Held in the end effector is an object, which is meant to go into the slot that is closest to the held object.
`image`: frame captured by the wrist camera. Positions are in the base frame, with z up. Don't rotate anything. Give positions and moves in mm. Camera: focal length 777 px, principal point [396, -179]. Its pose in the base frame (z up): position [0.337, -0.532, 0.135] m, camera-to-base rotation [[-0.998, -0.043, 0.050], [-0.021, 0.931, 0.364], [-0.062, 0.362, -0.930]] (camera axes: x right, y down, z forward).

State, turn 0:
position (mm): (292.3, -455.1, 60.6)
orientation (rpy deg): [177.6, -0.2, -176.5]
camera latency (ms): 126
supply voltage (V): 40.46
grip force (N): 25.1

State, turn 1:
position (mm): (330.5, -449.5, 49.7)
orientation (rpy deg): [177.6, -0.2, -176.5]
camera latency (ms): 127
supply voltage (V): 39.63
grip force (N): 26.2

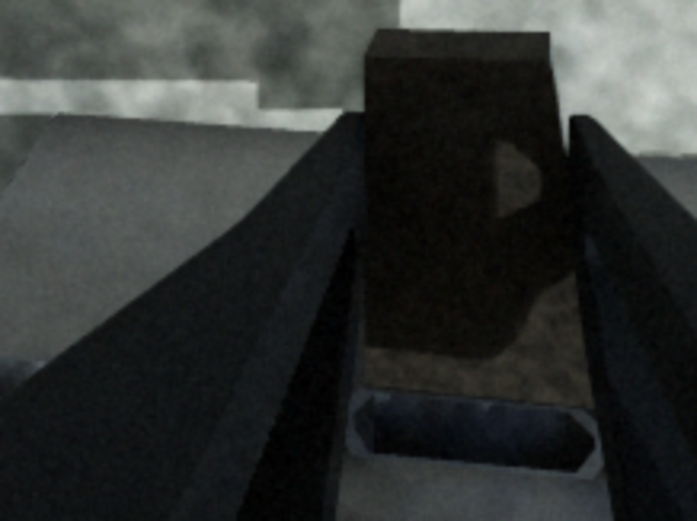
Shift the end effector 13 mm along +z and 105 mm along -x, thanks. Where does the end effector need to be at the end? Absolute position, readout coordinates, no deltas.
(225.5, -449.5, 62.7)
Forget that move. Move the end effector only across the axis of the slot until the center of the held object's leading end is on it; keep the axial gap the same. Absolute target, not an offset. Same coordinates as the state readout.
(330.9, -449.5, 50.4)
